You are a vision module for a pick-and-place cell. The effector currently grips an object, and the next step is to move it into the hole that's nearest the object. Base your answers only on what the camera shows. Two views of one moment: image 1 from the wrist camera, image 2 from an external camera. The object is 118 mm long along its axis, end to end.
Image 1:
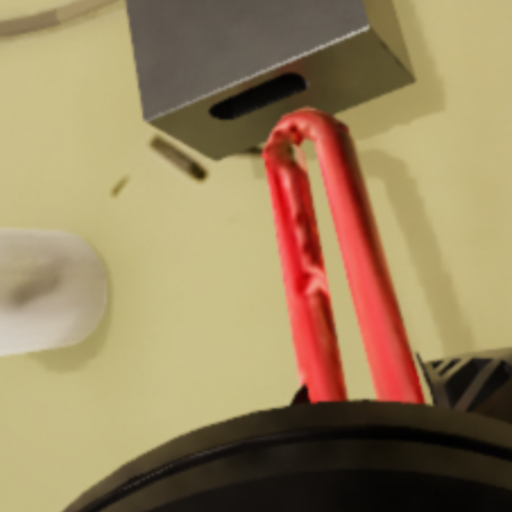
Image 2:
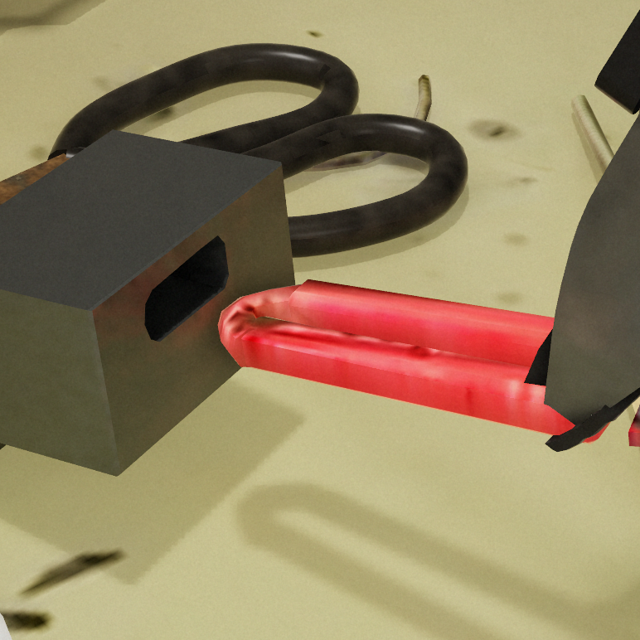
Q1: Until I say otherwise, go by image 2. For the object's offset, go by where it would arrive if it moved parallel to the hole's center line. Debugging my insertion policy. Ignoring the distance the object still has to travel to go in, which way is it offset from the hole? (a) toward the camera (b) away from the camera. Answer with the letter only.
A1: b
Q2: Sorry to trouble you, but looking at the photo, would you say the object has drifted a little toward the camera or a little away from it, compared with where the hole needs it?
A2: away
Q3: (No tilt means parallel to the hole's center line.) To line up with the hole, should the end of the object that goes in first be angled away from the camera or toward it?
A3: toward
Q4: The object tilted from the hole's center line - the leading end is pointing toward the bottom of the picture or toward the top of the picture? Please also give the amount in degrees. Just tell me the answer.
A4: Down, 2 degrees
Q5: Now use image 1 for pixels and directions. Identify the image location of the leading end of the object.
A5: [297, 111]
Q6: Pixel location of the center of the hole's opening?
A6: [256, 97]
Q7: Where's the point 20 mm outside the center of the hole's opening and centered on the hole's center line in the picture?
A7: [273, 175]
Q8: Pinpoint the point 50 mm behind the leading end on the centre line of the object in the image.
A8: [339, 314]
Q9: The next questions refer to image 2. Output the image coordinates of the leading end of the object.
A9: [227, 317]
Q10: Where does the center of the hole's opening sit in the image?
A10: [186, 290]
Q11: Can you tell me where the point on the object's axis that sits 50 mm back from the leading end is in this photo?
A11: [480, 365]
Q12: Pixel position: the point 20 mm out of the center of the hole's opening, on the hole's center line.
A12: [285, 312]
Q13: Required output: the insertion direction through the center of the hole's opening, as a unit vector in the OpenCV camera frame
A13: [-0.86, -0.22, 0.45]
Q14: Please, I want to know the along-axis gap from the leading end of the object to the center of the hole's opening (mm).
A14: 3.2 mm
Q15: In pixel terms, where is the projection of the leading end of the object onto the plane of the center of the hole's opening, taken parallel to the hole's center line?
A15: [212, 313]
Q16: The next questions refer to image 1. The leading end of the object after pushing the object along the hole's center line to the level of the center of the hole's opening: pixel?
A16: [294, 100]
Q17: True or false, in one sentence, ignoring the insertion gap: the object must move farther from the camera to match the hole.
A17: False, it must not move farther from the camera.
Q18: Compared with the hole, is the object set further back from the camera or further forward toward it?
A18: Further back
